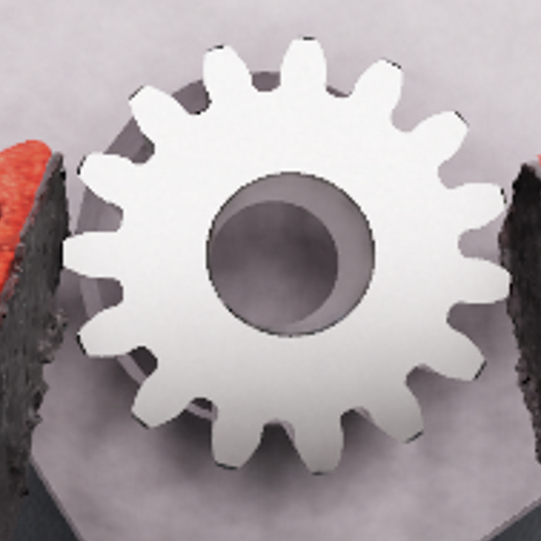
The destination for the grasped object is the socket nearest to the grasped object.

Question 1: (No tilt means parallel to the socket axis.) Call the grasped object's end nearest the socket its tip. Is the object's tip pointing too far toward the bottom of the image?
No
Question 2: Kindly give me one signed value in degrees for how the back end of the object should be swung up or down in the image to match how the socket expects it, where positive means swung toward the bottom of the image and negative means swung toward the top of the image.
-4°
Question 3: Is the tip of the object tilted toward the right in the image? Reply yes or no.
no
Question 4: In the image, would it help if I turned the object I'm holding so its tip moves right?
Yes
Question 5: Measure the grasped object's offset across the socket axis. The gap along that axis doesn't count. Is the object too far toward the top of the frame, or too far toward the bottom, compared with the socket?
Too far toward the bottom
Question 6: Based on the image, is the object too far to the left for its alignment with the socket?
No
